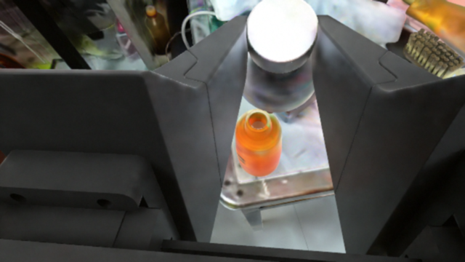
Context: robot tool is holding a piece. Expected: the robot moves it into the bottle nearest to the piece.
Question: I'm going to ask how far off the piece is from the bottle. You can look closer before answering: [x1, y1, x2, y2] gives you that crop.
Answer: [220, 60, 320, 160]
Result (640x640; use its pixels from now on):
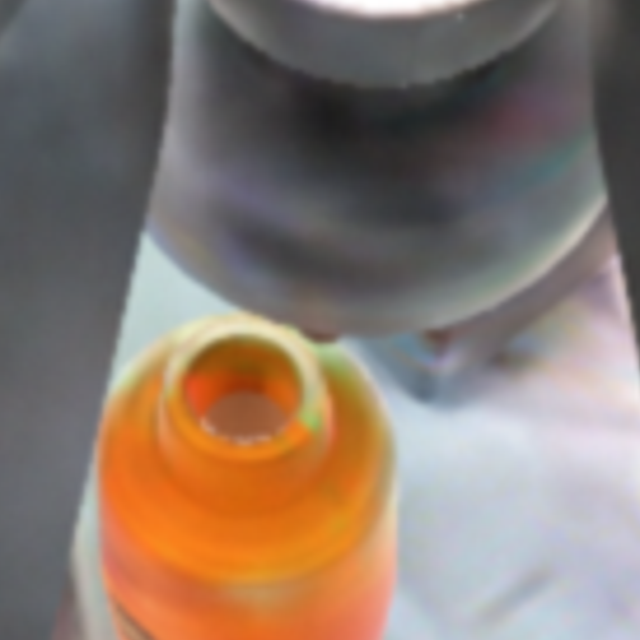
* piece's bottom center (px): (321, 317)
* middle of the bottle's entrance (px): (244, 387)
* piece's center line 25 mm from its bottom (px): (326, 267)
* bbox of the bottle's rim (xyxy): [187, 336, 301, 439]
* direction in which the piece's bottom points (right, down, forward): [0.11, 0.13, 0.99]
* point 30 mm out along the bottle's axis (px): (241, 278)
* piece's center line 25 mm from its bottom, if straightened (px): (328, 208)
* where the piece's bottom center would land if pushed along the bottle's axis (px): (316, 406)

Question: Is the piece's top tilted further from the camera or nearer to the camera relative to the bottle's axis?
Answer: nearer

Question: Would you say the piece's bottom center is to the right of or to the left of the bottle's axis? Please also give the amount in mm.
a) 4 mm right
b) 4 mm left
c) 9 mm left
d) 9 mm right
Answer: d

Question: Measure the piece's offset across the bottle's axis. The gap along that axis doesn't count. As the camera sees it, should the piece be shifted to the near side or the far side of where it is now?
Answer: the far side

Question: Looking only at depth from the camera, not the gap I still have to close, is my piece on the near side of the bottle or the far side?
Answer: It's on the near side.
